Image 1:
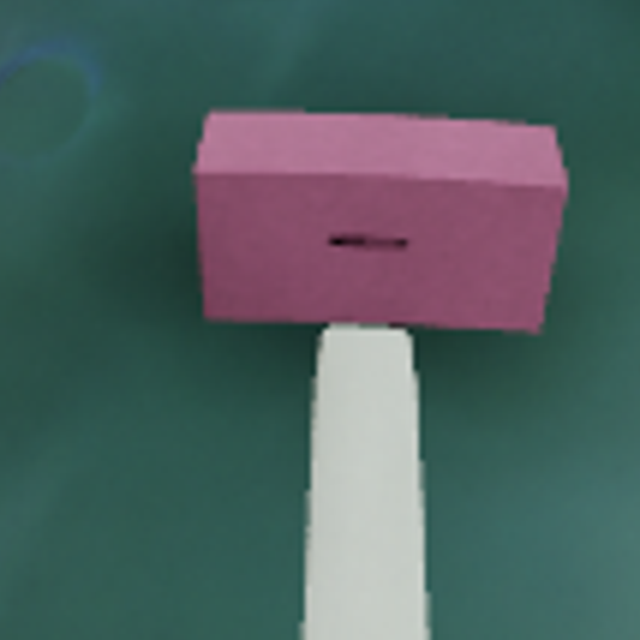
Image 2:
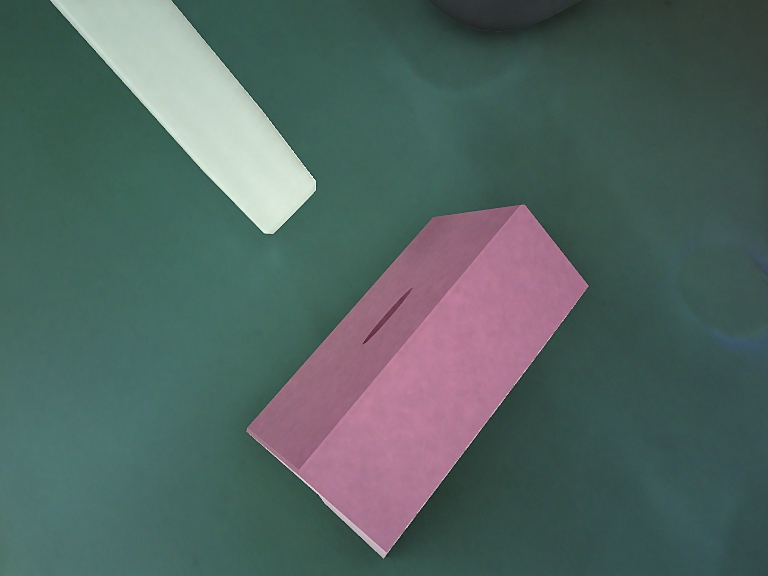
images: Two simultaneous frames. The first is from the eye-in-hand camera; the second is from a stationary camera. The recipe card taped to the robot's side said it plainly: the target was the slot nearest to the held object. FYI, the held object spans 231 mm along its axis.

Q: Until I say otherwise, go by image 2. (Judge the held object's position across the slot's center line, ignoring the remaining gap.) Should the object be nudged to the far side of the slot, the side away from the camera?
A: Yes
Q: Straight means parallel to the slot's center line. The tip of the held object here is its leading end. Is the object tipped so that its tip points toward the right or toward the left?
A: Its tip points toward the left.
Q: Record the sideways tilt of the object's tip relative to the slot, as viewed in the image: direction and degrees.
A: Left, 2.3°
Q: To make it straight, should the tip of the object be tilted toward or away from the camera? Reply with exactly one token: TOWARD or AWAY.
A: TOWARD
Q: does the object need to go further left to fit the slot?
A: yes
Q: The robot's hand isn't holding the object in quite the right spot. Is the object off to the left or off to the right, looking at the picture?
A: It's off to the right.
